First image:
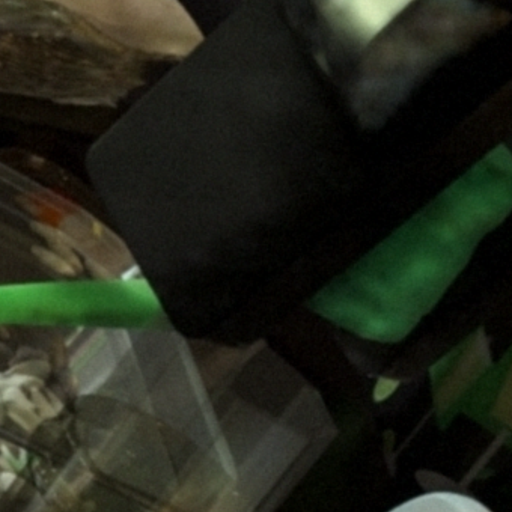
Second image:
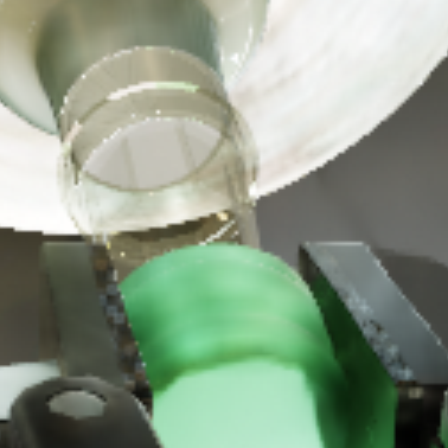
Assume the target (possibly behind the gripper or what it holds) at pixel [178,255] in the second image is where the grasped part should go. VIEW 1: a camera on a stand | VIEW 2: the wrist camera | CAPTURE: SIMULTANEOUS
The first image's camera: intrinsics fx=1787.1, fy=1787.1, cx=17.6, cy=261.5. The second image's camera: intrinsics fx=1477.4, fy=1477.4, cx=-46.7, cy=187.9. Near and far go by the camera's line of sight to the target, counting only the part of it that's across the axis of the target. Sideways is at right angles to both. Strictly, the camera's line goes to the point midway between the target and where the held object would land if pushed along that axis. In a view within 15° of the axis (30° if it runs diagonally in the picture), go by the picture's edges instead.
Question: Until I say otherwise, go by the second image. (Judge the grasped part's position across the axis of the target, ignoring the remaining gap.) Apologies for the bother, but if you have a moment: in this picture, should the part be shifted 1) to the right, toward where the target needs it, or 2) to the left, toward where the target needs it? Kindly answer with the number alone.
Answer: 2

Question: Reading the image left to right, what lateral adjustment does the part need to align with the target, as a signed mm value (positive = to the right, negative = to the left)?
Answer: -1 mm

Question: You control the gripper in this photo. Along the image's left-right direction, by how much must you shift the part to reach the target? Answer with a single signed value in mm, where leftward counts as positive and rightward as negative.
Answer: +1 mm

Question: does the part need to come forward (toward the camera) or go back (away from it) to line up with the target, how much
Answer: forward, 3 mm
